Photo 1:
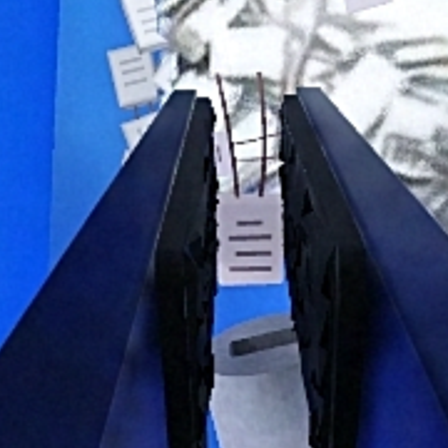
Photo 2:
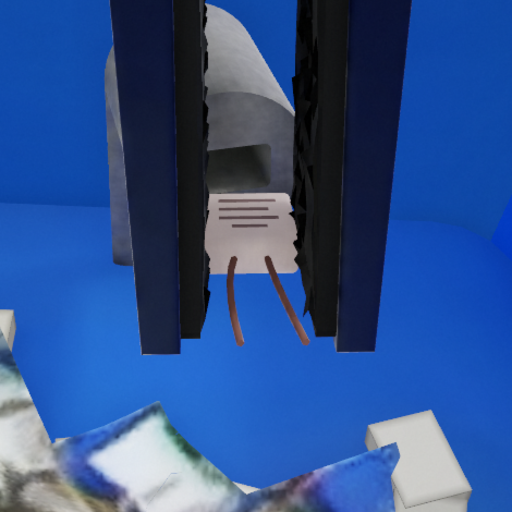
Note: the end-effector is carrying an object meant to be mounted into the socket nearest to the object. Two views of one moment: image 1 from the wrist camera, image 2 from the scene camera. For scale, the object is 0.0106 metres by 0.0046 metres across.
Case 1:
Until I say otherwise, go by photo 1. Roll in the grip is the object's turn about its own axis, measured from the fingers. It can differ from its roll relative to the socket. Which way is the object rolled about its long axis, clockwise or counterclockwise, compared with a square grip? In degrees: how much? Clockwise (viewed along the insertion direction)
Counterclockwise, 0.1 degrees

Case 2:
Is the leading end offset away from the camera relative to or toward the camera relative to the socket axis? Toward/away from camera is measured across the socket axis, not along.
Toward

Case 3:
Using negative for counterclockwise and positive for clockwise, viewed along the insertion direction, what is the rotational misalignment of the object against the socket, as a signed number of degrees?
+1.9°

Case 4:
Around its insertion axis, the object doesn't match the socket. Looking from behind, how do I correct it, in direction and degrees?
Counter-clockwise by 1.9°

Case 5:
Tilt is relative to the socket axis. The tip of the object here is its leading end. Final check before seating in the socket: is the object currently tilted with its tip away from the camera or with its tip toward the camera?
It is tilted with its tip 14.3° away from the camera.

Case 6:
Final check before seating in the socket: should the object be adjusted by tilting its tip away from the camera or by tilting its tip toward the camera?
It should be adjusted by tilting its tip 14.3° toward the camera.
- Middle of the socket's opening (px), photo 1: (265, 341)
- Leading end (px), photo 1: (250, 278)
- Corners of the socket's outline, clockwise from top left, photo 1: (229, 341), (300, 325), (304, 340), (229, 358)
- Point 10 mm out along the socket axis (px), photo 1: (252, 286)
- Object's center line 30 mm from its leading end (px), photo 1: (247, 101)
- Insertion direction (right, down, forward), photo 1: [0.23, 0.97, 0.13]
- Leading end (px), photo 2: (245, 209)
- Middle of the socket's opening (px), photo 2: (224, 170)
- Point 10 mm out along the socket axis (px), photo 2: (242, 212)
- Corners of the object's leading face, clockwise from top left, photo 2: (202, 192), (289, 191), (288, 226), (202, 227)
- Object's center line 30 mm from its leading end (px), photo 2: (257, 319)
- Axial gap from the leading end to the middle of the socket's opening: 11.9 mm
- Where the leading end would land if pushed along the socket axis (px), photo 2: (223, 160)
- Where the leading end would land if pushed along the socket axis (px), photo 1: (266, 345)
